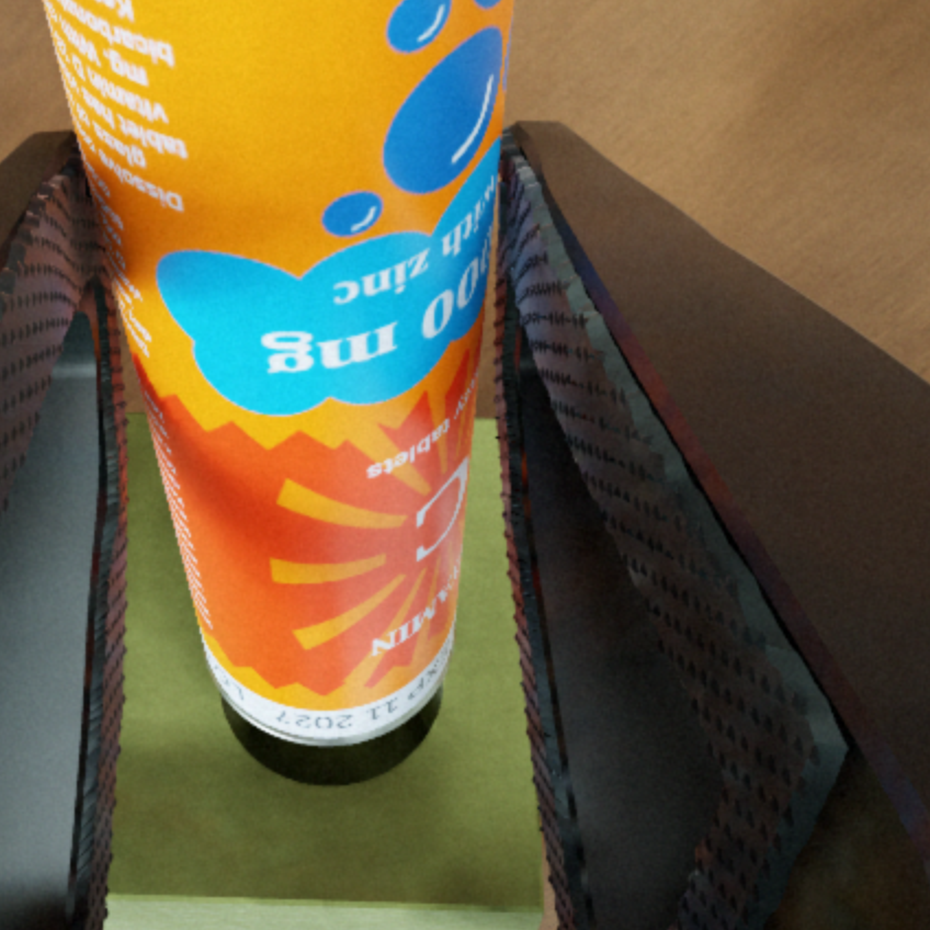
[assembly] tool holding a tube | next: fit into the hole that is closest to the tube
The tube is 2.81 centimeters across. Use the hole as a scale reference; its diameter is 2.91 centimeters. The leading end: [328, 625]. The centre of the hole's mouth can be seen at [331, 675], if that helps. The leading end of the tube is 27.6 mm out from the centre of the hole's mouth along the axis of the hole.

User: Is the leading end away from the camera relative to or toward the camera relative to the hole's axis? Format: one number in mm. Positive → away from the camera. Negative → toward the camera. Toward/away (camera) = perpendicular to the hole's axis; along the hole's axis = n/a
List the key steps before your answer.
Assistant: Leading end at [328, 625], hole at [331, 675]
Gap along the axis ≈ 27.6 mm
Pushed straight in, it lands at [336, 716]
Its miss has a component of 41.4 px toward the camera
Scale that way ≈ 7.36 px/mm
Offset = 41.4 / 7.36 = 5.6 mm
=> -5.6
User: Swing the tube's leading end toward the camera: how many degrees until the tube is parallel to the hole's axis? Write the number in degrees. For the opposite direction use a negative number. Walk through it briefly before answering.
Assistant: Leading end at [328, 625]
50 mm back along its center line: [308, 349]
If it were straight, that would be at [308, 362]
The difference has a component of 12.7 px away from the camera
At about 10.06 px/mm, that's 12.7 / 10.06 = 1.3 mm
Its tail end leans asin(1.3 / 50) = 1° that way, so its leading end points toward the camera
=> -1
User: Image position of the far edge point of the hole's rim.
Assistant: [323, 575]
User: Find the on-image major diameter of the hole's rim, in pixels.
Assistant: 224 px
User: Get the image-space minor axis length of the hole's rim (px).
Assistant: 210 px
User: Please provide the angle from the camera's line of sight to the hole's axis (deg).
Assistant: 23°
